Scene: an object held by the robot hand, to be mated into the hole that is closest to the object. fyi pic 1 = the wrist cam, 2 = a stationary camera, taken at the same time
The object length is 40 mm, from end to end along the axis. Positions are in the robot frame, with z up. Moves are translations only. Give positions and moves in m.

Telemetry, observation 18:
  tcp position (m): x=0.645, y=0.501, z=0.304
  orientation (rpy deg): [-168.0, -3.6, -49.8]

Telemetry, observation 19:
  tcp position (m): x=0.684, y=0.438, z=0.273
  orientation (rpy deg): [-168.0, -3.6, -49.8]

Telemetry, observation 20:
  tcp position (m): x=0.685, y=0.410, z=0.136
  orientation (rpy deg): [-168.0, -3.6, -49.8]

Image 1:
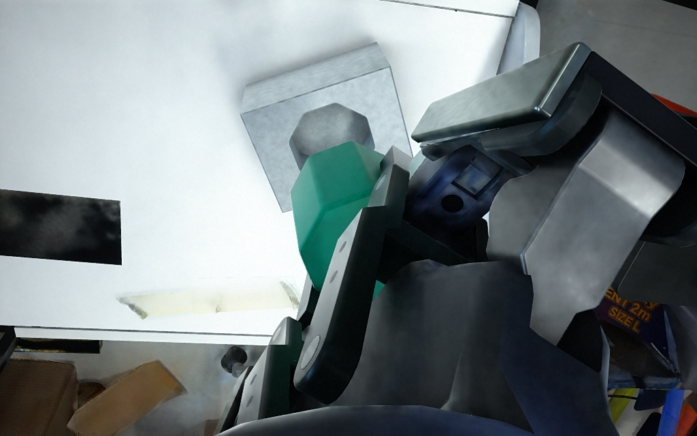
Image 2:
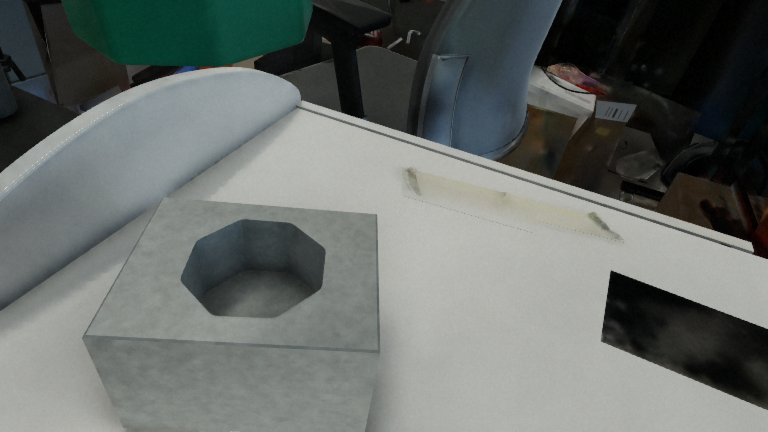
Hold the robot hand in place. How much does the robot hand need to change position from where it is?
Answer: x=0.000, y=0.000, z=0.000
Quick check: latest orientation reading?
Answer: [-168.0, -3.6, -49.8]
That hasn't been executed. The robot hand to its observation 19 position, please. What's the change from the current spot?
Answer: x=-0.001, y=0.028, z=0.137
